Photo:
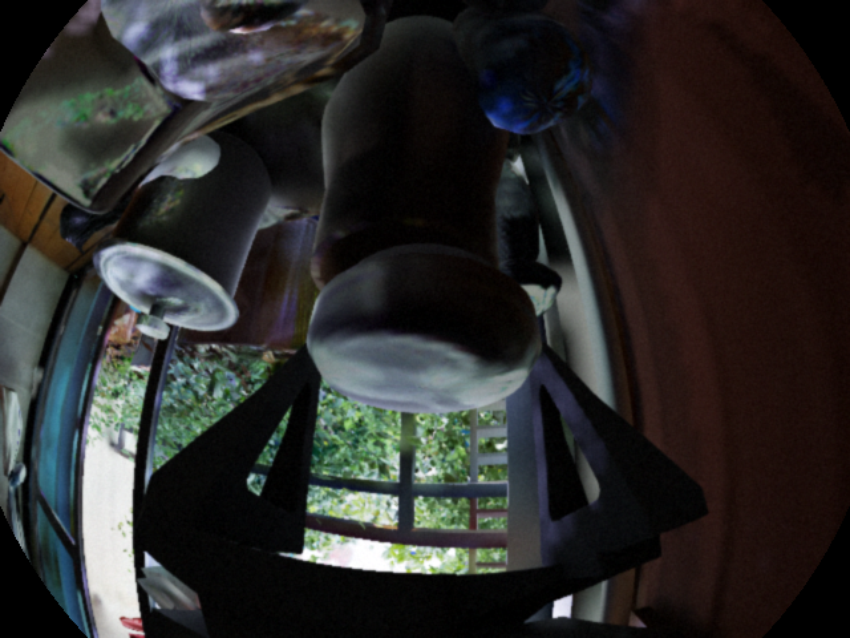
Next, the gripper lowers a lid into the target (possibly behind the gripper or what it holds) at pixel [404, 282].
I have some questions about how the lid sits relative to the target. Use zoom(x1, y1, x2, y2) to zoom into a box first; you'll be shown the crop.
zoom(250, 100, 690, 540)
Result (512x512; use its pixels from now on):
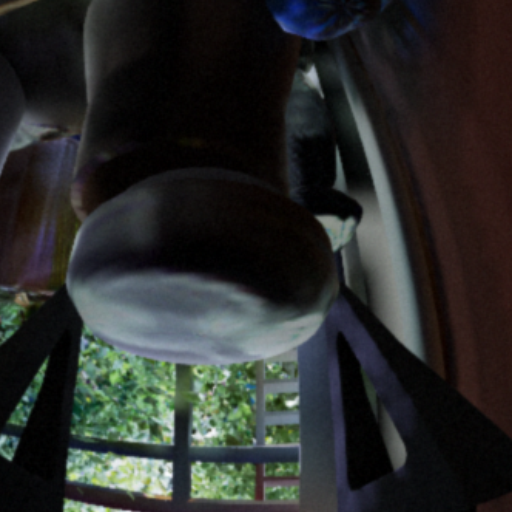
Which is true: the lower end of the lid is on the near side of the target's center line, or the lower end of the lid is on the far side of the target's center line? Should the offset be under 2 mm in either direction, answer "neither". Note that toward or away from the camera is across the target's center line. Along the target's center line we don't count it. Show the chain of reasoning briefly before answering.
Leading end at (203, 240), target at (179, 212)
Gap along the axis ≈ 13.4 mm
Pushed straight in, it lands at (204, 206)
Its miss has a component of 7.0 px to the near side
Scale that way ≈ 1.5 px/mm
Offset = 7.0 / 1.5 = 4.7 mm
Final answer: Near side
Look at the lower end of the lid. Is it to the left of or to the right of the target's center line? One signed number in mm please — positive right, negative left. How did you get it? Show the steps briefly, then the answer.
Leading end at (203, 240), target at (179, 212)
Gap along the axis ≈ 13.4 mm
Pushed straight in, it lands at (204, 206)
Its miss has a component of 24.7 px right
Scale that way ≈ 2.79 px/mm
Offset = 24.7 / 2.79 = 8.9 mm
Final answer: +8.9
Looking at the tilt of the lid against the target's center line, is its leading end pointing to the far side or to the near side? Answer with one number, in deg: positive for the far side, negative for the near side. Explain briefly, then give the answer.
If it were straight, the lid would be seen about 62° from end-on
It's seen about 54° from end-on
Its rear end leans 62 - 54 = 8° to the near side, so its leading end points to the far side
Final answer: +8
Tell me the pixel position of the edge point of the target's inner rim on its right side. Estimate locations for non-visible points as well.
(277, 217)
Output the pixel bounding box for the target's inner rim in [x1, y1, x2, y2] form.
[81, 145, 278, 255]
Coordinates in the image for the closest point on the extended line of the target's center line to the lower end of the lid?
(177, 245)
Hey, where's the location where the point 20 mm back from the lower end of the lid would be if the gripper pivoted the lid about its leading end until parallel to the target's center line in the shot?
(202, 297)
